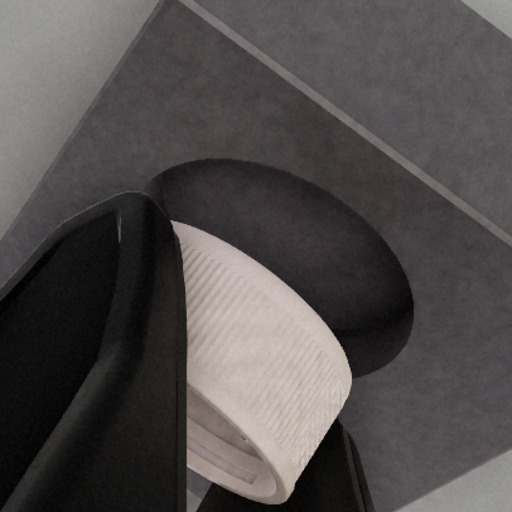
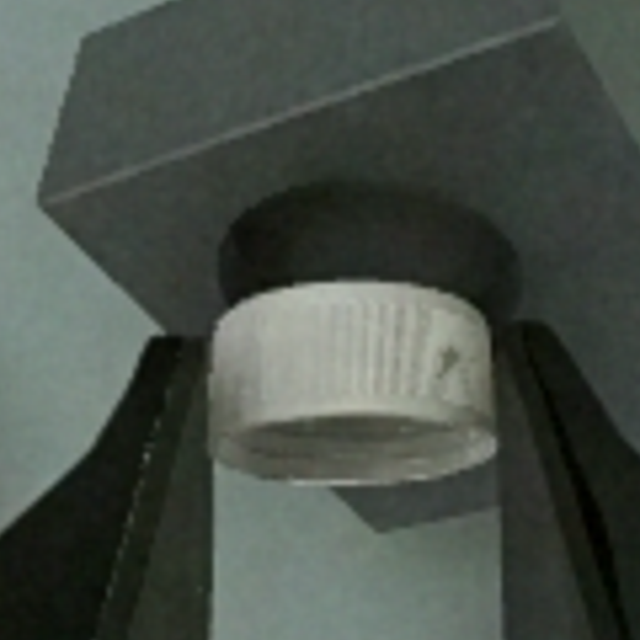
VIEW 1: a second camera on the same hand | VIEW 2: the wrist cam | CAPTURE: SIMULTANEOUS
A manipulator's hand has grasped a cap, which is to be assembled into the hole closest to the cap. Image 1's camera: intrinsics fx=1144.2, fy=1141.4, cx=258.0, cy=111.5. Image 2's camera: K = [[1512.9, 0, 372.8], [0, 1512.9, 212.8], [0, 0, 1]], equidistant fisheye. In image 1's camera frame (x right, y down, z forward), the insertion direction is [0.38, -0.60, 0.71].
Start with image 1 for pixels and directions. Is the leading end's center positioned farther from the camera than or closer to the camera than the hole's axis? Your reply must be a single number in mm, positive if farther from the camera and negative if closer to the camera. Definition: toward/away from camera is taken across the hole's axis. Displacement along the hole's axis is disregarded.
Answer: -1.2
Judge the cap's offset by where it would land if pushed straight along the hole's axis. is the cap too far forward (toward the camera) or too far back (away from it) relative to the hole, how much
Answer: too far forward, 1.2 mm
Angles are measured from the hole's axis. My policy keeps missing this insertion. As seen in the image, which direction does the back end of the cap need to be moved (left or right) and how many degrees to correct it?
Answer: Right, 8 degrees
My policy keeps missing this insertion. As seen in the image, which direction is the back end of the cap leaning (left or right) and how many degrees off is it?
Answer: Left, 8 degrees
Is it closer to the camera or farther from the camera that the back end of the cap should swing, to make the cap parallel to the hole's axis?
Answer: Closer
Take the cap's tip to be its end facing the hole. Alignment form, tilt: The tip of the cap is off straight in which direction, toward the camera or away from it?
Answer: The tip is off straight by 17° toward the camera.
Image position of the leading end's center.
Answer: (240, 305)
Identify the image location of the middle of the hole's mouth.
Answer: (266, 277)
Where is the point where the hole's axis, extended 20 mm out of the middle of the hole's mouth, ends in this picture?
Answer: (191, 418)
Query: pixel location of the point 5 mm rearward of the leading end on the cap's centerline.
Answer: (213, 342)
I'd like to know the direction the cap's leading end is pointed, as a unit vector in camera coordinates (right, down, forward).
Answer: [0.56, -0.69, 0.46]
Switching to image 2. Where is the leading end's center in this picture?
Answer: (350, 325)
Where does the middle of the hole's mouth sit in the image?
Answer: (369, 283)
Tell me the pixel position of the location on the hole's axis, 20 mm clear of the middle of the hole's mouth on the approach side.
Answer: (355, 437)
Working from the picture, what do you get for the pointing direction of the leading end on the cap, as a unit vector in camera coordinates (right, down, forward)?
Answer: [-0.02, -0.92, 0.40]
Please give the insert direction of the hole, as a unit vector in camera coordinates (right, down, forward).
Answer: [0.07, -0.75, 0.66]
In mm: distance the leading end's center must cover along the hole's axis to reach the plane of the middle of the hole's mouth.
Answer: 6.0 mm
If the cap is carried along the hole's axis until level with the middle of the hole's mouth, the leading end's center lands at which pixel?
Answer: (354, 281)
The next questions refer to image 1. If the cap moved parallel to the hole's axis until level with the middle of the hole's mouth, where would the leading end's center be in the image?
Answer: (261, 266)
